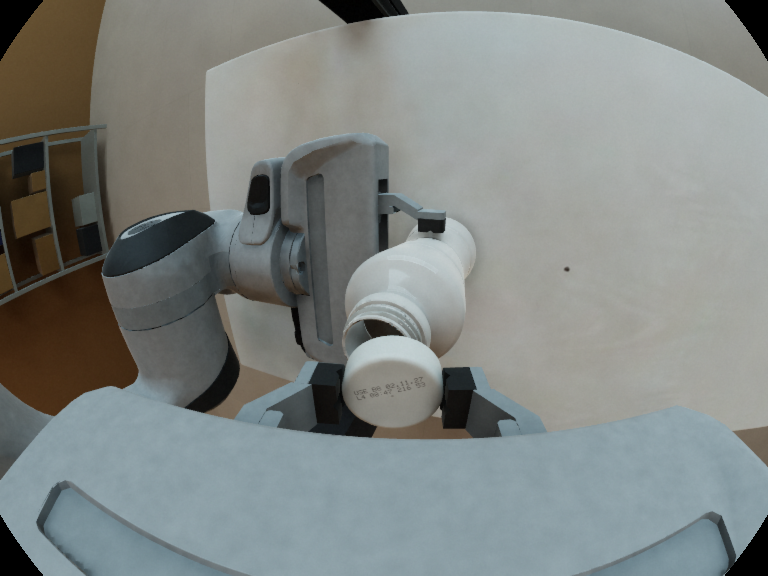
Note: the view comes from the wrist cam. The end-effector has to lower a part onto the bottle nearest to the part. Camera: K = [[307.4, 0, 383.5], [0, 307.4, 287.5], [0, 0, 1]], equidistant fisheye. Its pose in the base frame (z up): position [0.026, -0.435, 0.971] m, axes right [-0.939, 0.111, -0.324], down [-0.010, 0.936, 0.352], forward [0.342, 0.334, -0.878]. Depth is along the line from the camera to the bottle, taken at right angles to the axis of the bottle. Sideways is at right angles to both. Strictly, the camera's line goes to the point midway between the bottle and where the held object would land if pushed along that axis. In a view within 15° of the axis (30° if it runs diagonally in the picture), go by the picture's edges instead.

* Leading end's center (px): (393, 375)
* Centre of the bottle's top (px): (376, 351)
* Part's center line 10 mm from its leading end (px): (392, 392)
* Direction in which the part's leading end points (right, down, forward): [0.06, -0.39, 0.92]
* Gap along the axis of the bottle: 8.4 mm
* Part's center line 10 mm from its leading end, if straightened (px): (385, 390)
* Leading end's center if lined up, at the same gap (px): (369, 362)
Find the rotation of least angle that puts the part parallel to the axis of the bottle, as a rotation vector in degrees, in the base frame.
[3, 15, 0]
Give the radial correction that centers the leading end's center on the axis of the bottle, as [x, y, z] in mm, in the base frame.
[9.7, -5.4, 0.0]
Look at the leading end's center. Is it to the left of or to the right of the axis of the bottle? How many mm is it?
Right, 11.1 mm
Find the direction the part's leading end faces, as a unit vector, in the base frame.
[0.26, -0.05, -0.96]
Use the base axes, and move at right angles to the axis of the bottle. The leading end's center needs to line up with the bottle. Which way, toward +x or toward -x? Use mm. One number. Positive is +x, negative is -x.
9.7
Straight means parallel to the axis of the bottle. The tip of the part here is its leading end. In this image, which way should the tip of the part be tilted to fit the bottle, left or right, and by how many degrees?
Right, 14 degrees
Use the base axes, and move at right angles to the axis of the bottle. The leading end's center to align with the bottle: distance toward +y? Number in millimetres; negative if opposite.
-5.4
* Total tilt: 15°
